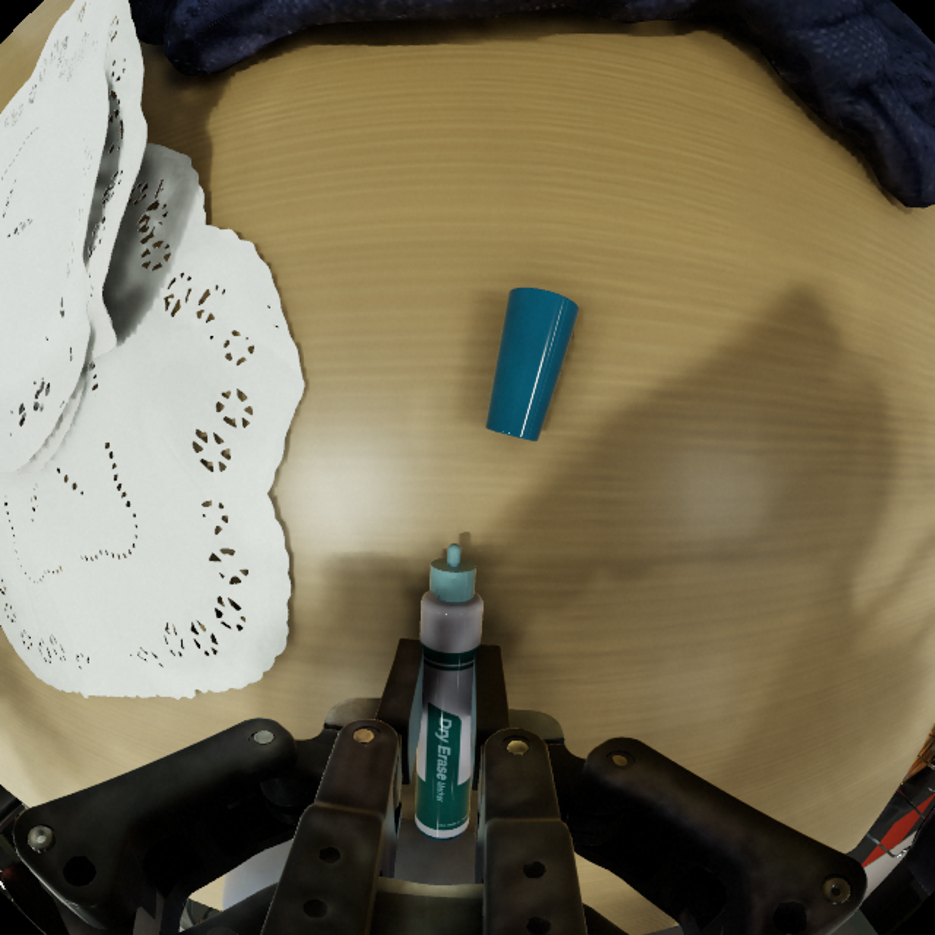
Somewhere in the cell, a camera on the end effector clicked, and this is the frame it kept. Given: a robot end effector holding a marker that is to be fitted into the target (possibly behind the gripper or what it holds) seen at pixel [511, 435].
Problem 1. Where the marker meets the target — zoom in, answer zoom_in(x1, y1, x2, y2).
zoom_in(250, 350, 590, 690)
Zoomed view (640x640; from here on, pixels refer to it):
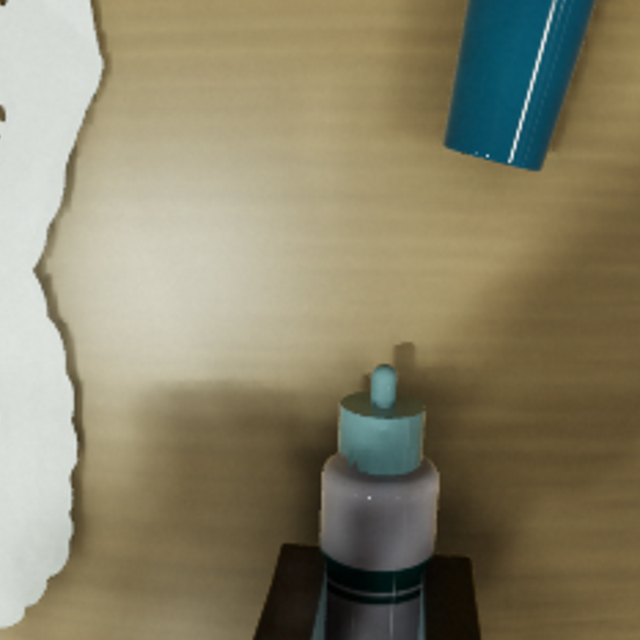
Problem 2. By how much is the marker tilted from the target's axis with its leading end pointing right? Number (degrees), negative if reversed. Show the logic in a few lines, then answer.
Leading end at x=385, y=364
30 mm back along its center line: x=375, y=558
If it were straight, that would be at x=337, y=551
The difference has a component of 38.3 px right
At about 6.85 px/mm, that's 38.3 / 6.85 = 5.6 mm
Its rear end leans asin(5.6 / 30) = 11° that way, so its leading end points left
=> -11
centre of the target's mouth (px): x=491, y=159
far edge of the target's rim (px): x=490, y=158
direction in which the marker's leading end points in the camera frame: [0.06, -0.99, -0.10]
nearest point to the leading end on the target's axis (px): x=433, y=380
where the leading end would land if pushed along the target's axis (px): x=439, y=146
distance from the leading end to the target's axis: 7.0 mm
